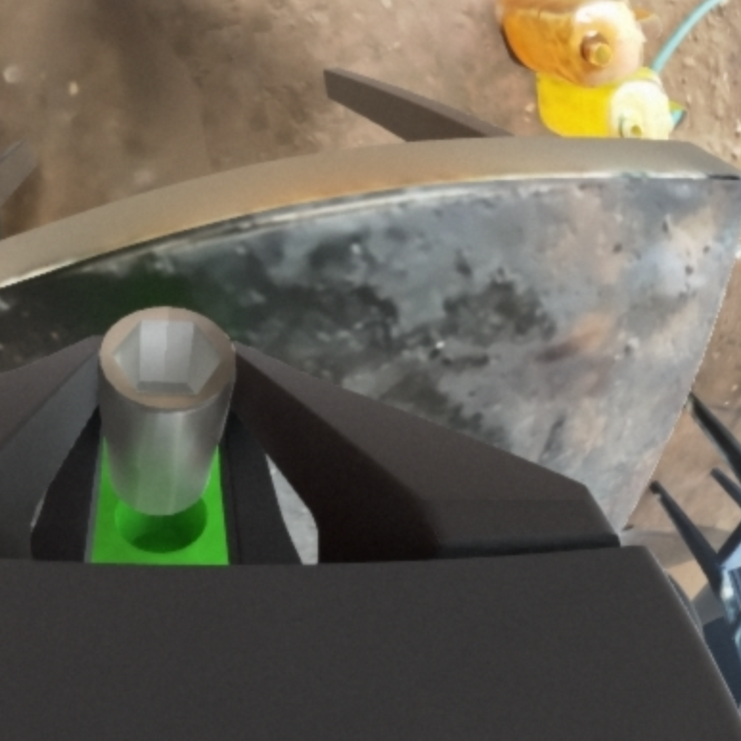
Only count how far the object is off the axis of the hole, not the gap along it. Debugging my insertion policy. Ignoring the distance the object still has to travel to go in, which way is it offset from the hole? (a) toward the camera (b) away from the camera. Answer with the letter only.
a
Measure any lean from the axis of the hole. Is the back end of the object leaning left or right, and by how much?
Right, 3°
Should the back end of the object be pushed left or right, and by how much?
Left, 3°
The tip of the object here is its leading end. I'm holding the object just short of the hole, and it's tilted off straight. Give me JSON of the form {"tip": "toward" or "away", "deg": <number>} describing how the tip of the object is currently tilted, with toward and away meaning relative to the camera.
{"tip": "away", "deg": 14}
